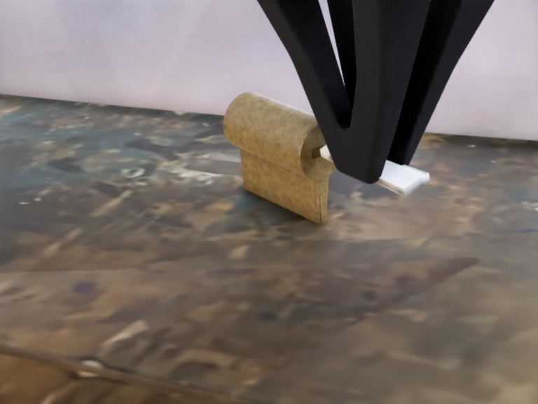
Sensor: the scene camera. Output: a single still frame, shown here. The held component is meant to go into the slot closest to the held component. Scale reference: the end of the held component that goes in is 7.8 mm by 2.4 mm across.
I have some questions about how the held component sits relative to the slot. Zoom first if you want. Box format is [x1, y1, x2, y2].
[290, 90, 390, 190]
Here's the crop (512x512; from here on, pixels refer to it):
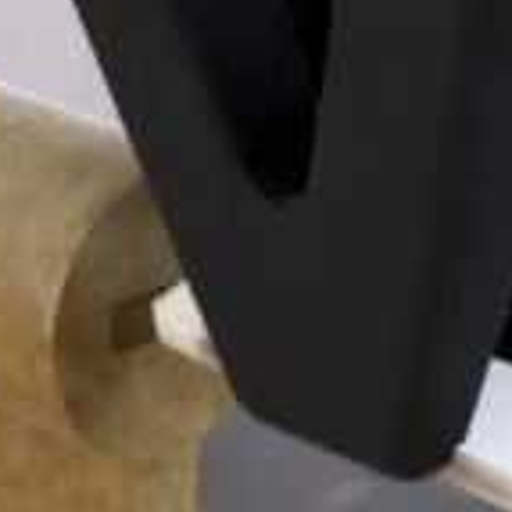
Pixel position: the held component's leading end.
(182, 294)
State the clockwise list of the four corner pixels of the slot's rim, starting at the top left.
(109, 303), (226, 266), (226, 318), (110, 356)
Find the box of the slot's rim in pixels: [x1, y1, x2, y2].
[109, 266, 226, 356]
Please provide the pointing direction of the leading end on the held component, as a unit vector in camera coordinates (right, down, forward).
[-0.58, -0.29, 0.76]
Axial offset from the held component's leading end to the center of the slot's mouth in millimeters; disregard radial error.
1.7 mm
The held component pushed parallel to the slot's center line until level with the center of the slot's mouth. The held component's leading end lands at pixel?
(161, 286)
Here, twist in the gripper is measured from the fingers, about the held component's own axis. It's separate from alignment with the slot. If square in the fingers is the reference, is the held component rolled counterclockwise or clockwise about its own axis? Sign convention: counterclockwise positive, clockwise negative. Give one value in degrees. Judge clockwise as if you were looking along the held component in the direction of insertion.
11
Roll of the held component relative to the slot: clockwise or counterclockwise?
Counterclockwise
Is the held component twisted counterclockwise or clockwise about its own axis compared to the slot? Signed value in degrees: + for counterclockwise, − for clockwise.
12
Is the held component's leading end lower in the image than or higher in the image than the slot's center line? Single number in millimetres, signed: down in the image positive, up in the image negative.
-1.1
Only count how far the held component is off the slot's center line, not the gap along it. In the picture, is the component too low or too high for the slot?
It's too high in the picture.
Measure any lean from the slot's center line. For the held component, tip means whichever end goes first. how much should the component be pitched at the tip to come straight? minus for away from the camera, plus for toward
+4°
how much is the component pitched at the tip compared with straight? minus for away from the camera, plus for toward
-4°
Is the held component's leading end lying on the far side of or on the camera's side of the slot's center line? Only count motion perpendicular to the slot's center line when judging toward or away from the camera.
Camera's side
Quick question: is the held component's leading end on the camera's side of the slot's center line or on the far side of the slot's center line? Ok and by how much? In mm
1.3 mm to the camera's side
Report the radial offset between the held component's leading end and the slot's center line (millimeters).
1.7
